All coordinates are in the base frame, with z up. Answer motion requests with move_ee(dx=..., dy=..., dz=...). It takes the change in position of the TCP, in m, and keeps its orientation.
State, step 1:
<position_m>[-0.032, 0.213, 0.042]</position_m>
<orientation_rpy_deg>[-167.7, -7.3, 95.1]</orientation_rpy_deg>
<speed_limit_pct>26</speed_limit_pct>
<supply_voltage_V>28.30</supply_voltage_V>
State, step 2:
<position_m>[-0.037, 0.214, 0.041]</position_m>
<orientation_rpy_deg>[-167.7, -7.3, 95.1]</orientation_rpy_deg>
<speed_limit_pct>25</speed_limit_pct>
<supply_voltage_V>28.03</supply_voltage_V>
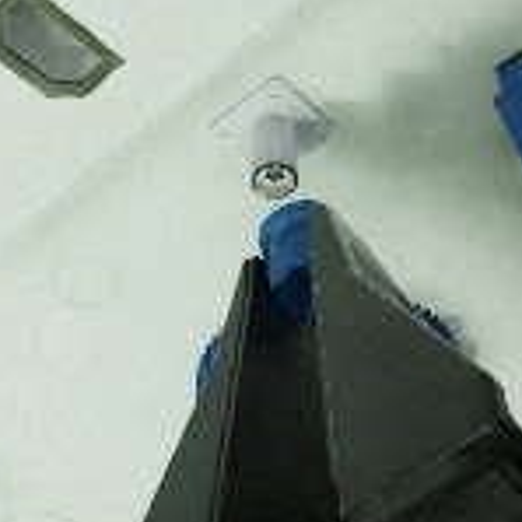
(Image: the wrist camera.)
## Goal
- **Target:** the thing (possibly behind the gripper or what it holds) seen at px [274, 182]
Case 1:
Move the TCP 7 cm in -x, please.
move_ee(dx=-0.070, dy=0.000, dz=0.000)
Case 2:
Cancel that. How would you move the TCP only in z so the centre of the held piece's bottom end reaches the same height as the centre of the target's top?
move_ee(dx=0.000, dy=0.000, dz=-0.011)
